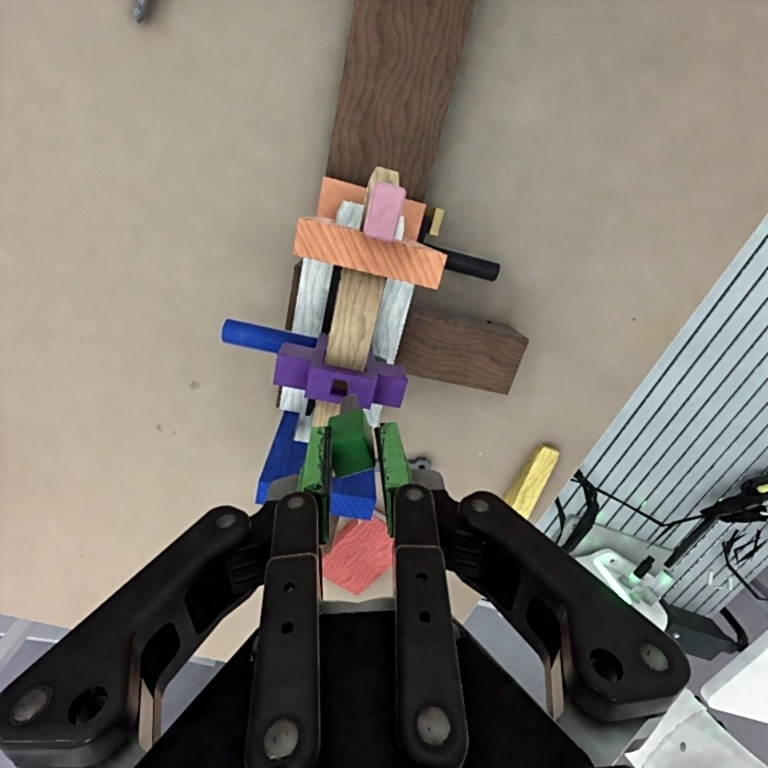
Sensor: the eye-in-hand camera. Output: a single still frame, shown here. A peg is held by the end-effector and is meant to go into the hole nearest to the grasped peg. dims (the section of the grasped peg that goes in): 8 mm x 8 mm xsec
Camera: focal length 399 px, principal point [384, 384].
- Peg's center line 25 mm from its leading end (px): [350, 423]
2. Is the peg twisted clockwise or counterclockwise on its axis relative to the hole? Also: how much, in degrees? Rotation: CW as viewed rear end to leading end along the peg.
Counterclockwise, 30.3°
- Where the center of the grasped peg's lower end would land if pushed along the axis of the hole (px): [351, 386]
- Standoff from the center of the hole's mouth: 16.9 mm
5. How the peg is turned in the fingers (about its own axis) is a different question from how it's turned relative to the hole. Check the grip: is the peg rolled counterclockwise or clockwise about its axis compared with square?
Counterclockwise
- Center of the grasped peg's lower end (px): [351, 399]
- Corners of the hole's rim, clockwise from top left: [333, 379], [351, 382], [347, 398], [330, 395]
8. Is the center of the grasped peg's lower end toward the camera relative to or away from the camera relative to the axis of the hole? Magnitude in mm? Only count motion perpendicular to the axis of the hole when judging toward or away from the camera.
Toward, 2.0 mm
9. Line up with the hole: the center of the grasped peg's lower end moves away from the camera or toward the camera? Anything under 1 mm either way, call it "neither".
Away
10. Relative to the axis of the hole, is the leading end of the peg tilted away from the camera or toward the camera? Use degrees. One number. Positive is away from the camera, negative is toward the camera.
0.5
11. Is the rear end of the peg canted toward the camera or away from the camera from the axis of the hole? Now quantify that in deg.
Toward, 0.5°
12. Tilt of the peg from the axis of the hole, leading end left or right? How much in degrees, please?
Left, 0.2°
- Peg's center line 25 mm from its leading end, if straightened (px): [350, 424]
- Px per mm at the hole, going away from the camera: 1.7
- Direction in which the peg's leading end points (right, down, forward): [-0.07, -0.38, 0.92]
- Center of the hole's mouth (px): [340, 388]
